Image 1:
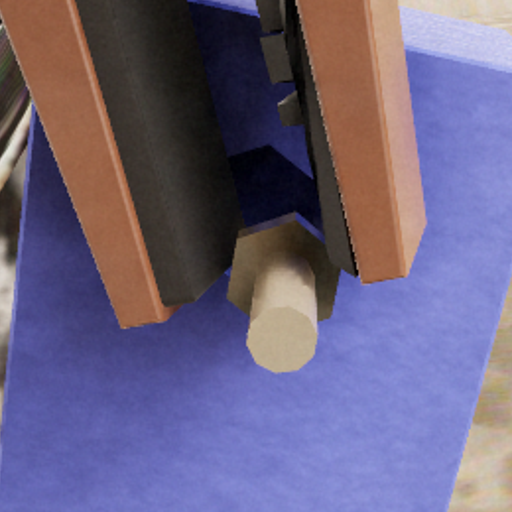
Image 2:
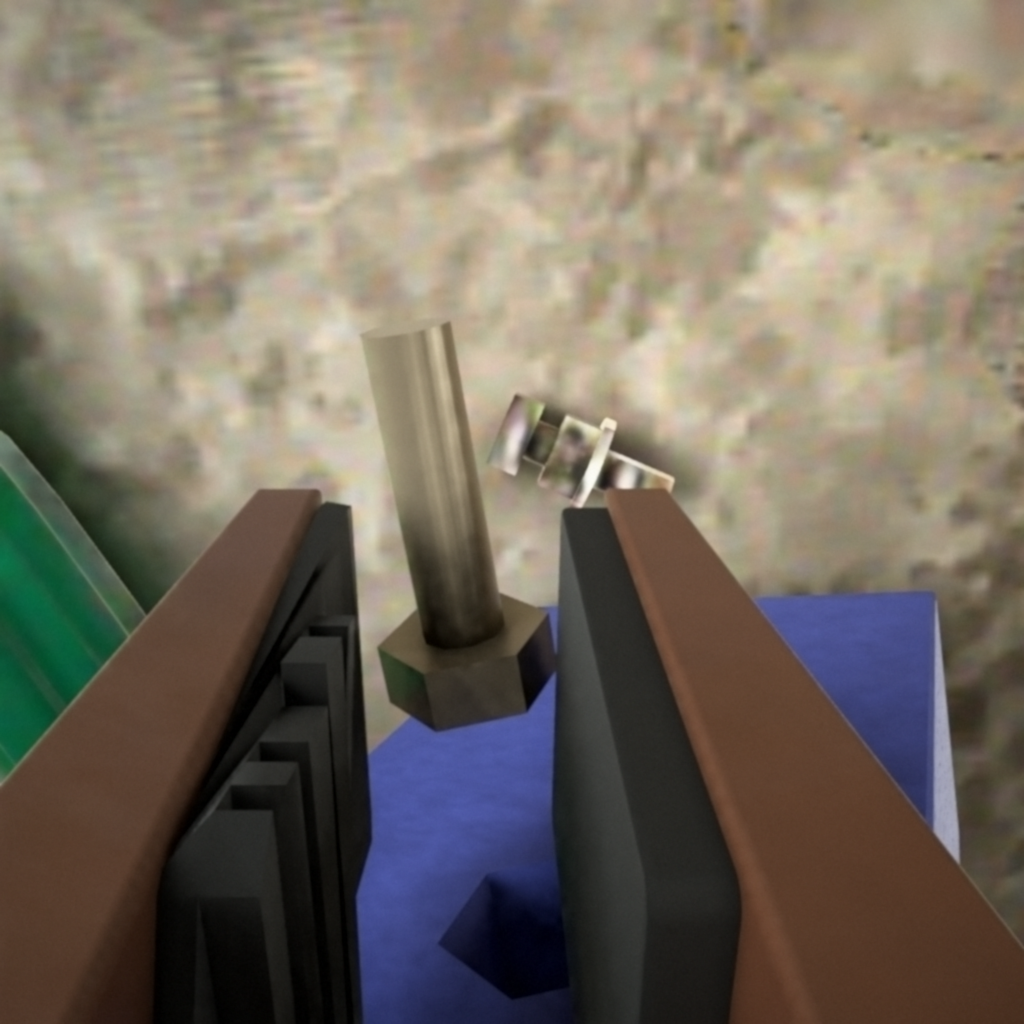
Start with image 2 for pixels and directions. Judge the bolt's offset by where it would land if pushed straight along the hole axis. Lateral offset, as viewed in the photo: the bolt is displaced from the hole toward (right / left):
Left

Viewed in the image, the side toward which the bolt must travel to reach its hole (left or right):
Right

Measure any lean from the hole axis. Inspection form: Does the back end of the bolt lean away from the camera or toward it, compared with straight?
The back end leans 7.8° toward the camera.
